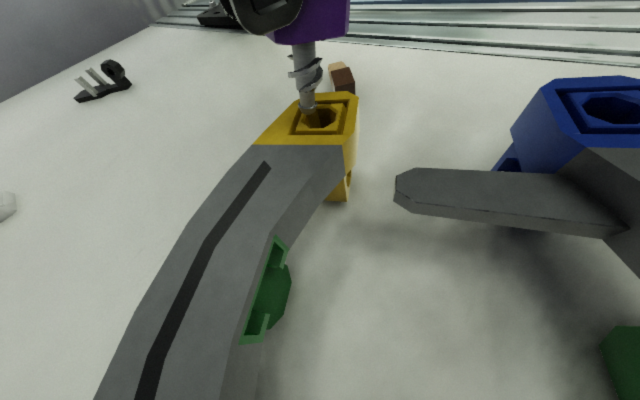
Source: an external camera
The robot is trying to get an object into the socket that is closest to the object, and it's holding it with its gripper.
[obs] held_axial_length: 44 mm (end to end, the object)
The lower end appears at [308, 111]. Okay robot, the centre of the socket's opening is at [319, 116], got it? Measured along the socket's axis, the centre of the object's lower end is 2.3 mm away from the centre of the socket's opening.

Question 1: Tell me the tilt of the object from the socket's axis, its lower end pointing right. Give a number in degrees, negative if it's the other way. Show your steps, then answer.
Lower end at [308, 111]
20 mm back along its center line: [303, 46]
If it were straight, that would be at [292, 50]
The difference has a component of 11.8 px right
At about 3.43 px/mm, that's 11.8 / 3.43 = 3.4 mm
Its rear end leans asin(3.4 / 20) = 10° that way, so its lower end points left
So: -10
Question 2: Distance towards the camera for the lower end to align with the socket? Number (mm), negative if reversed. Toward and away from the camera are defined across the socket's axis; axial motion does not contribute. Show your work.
Lower end at [308, 111], socket at [319, 116]
Gap along the axis ≈ 2.3 mm
Pushed straight in, it lands at [309, 117]
Its miss has a component of 1.9 px farther from the camera
Scale that way ≈ 1.6 px/mm
Offset = 1.9 / 1.6 = 1.2 mm
So: 1.2
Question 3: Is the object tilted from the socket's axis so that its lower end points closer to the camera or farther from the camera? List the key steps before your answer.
If it were straight, the object would be seen about 57° from end-on
It's seen about 63° from end-on
Its rear end leans 63 - 57 = 6° farther from the camera, so its lower end points closer to the camera
So: Closer
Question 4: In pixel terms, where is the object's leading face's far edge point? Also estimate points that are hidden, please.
[307, 107]
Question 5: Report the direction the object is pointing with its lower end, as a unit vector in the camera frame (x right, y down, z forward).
[0.02, 0.63, 0.78]
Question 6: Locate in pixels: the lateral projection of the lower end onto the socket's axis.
[318, 110]
